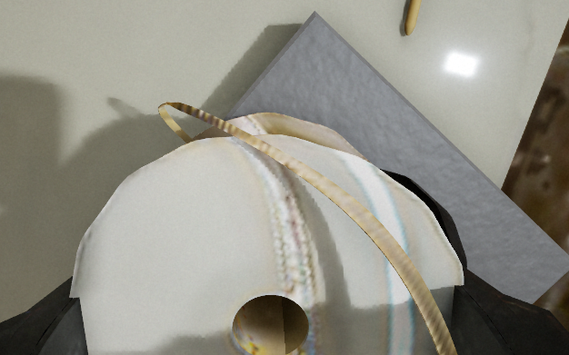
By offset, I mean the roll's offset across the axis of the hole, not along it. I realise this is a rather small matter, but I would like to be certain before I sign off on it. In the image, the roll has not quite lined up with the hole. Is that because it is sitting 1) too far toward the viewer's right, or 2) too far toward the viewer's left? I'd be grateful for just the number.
2
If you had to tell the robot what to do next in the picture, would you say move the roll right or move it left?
I'd say move it right.
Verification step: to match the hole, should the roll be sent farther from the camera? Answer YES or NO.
YES
